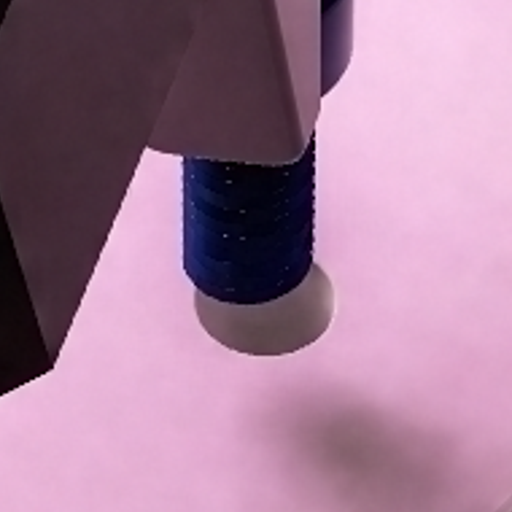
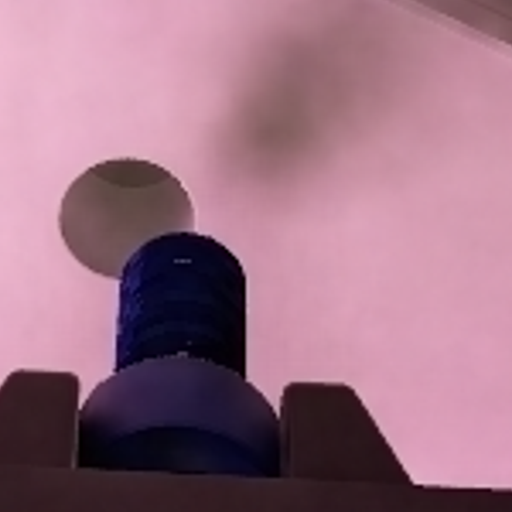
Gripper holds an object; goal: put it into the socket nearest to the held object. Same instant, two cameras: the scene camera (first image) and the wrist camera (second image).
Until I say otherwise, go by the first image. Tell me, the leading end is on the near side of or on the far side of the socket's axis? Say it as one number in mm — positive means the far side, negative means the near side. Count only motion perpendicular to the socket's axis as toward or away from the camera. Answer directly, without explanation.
-4
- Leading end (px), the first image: [248, 259]
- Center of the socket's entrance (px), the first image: [265, 300]
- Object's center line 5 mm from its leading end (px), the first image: [248, 208]
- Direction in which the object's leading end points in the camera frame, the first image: [0.00, 0.61, 0.79]
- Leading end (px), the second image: [183, 283]
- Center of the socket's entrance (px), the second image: [127, 220]
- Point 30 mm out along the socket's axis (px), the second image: [111, 450]
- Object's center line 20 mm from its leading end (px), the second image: [174, 442]
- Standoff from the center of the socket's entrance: 9 mm
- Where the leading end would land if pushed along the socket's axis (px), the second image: [184, 224]
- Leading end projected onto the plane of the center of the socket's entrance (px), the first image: [246, 344]
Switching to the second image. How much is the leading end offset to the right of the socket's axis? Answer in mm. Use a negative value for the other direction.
4
